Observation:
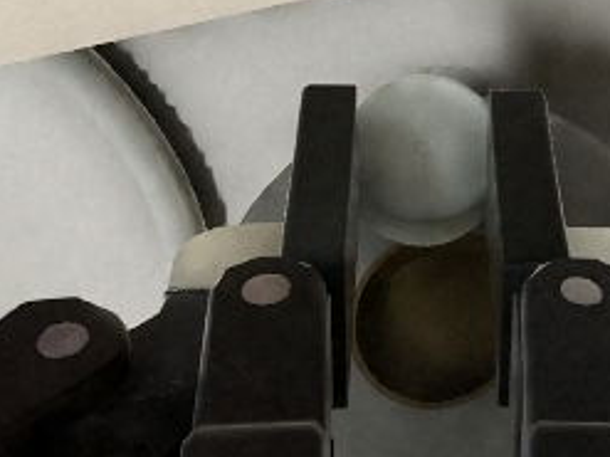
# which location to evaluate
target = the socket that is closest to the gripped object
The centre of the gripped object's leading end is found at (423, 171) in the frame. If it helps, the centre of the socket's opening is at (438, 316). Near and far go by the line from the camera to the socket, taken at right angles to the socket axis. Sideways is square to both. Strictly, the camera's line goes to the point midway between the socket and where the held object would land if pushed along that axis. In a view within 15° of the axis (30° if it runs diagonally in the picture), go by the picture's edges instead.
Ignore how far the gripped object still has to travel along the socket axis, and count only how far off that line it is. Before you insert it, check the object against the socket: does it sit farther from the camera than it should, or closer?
Farther
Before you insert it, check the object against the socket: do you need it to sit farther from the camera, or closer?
Closer
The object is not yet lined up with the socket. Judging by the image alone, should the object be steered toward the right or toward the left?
Toward the left
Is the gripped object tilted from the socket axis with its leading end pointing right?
No
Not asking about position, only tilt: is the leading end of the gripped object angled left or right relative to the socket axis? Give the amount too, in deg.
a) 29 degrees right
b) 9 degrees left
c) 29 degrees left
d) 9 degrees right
b
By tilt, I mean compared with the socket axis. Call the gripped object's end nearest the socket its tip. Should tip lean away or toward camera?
toward
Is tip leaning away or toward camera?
away
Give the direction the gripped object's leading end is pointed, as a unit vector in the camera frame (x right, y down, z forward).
[-0.07, 0.44, 0.89]
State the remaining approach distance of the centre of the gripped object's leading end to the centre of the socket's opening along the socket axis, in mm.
13.8 mm
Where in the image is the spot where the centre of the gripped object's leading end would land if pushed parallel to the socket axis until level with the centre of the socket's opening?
(443, 209)
